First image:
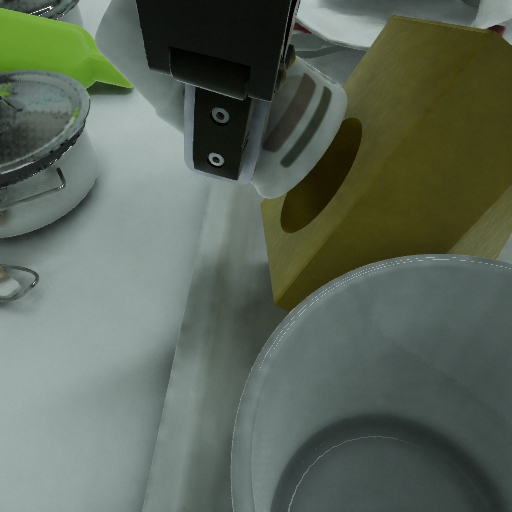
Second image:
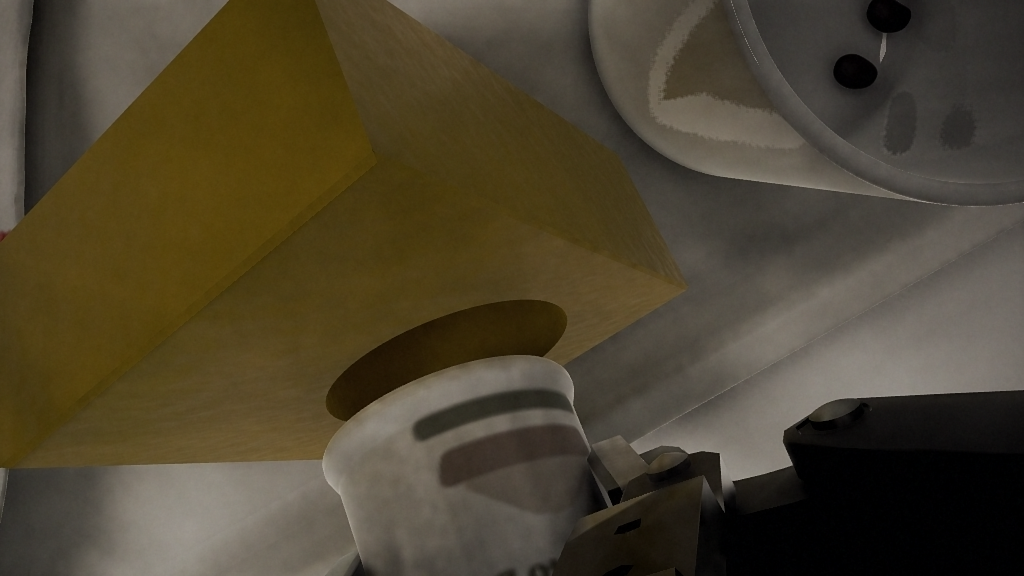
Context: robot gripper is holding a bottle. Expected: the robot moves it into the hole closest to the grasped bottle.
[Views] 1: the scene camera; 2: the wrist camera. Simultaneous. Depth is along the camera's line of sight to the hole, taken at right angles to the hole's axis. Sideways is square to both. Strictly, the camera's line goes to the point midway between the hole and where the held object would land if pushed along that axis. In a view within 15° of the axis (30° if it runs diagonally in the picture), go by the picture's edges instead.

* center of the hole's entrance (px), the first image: (317, 175)
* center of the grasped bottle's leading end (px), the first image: (301, 144)
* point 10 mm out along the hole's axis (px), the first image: (294, 160)
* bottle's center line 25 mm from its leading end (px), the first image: (242, 99)
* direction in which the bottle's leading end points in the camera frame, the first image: [0.79, 0.48, 0.37]
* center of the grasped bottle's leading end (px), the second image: (449, 422)
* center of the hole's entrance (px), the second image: (450, 366)
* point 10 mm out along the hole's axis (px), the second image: (470, 417)
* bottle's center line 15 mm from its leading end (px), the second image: (479, 506)
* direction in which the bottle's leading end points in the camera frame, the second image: [-0.36, -0.81, 0.47]
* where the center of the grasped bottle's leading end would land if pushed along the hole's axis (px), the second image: (428, 365)
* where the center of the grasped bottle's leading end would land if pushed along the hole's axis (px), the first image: (327, 161)

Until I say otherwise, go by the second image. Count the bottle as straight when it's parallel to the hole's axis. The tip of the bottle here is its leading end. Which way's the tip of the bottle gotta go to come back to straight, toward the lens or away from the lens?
Toward

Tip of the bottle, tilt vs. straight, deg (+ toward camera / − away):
-5°

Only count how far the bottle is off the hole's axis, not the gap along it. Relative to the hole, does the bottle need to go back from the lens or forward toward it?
Back from the lens, 4.5 mm.

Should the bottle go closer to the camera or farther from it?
Farther

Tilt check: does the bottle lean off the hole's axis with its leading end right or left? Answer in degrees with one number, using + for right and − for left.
0

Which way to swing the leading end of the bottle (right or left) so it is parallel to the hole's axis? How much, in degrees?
0°

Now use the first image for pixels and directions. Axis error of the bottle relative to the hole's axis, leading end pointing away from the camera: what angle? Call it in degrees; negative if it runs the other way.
3

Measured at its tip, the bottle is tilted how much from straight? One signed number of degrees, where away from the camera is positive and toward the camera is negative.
+3°
